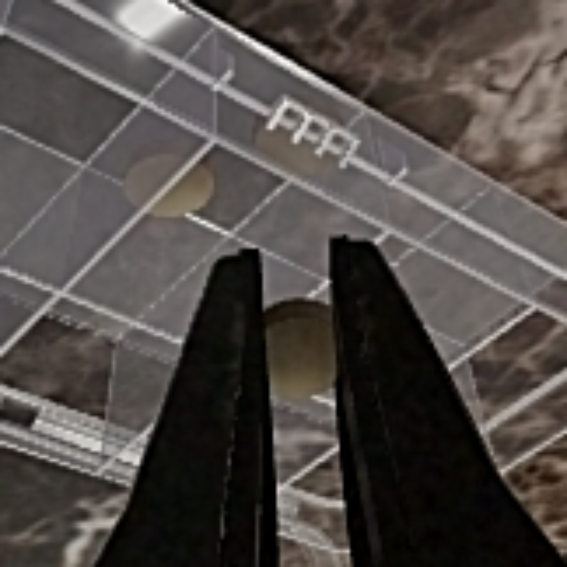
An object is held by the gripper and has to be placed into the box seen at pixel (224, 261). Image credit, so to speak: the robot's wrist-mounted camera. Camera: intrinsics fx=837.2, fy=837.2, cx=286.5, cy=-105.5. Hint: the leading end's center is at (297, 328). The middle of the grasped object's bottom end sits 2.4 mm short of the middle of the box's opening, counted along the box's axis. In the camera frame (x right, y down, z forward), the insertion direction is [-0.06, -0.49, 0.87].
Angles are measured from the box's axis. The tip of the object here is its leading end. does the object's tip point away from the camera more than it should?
yes

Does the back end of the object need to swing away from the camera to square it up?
Yes

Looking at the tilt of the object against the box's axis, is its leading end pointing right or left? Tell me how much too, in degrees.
1° right

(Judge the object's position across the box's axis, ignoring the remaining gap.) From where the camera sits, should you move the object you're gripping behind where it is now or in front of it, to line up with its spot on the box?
In front

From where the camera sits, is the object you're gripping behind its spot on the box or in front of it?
Behind

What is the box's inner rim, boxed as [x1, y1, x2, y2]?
[64, 142, 386, 360]

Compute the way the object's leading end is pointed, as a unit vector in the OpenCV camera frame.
[-0.04, -0.30, 0.95]

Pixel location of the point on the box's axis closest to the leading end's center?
(223, 280)

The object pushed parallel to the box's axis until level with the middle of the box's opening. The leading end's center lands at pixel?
(296, 310)

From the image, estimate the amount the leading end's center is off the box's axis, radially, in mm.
13.0
